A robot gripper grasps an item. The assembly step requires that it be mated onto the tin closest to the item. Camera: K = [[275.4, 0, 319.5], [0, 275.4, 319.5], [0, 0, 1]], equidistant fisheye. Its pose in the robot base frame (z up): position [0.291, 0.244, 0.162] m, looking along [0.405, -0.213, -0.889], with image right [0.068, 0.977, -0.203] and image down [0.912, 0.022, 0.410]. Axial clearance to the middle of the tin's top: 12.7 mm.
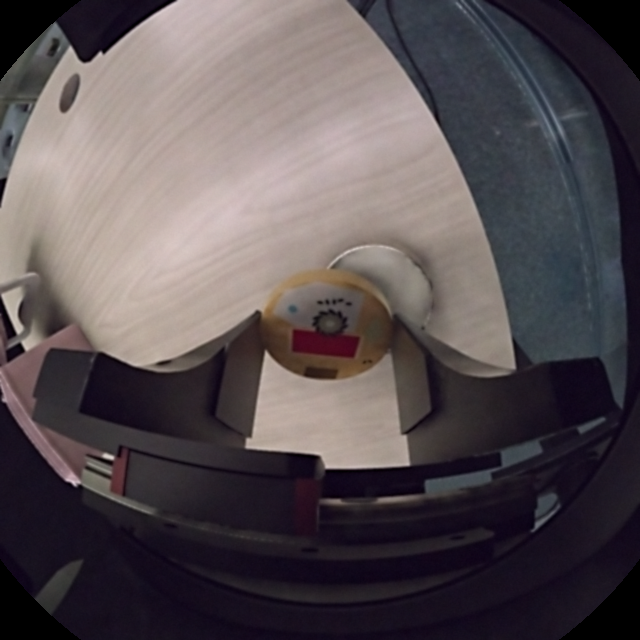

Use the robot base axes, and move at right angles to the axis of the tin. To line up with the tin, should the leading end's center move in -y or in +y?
+y

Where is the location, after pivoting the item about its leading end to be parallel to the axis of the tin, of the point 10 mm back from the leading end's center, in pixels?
[323, 335]

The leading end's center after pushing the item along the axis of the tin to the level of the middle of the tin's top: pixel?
[330, 317]

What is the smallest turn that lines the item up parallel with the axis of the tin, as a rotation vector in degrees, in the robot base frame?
[8, -14, 0]

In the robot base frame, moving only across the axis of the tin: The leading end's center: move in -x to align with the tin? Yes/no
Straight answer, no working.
yes

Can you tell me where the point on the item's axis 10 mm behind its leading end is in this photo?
[326, 339]

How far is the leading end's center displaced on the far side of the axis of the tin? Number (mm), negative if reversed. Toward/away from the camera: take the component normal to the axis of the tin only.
14

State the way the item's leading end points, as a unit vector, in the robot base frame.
[-0.25, -0.14, -0.96]

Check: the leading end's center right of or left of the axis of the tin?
left

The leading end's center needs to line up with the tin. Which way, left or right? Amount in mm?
22 mm right

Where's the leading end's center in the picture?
[326, 326]

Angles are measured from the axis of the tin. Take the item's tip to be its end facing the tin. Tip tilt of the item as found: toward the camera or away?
As found, the tip is tilted 12° toward the camera.

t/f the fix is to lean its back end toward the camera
true

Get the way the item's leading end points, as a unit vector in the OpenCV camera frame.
[0.04, -0.62, 0.78]

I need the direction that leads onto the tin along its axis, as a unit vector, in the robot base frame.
[0.00, 0.00, -1.00]

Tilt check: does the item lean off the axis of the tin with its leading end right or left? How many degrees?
11 degrees left

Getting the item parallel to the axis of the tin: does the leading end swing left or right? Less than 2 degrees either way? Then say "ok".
right

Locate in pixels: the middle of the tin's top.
[374, 304]
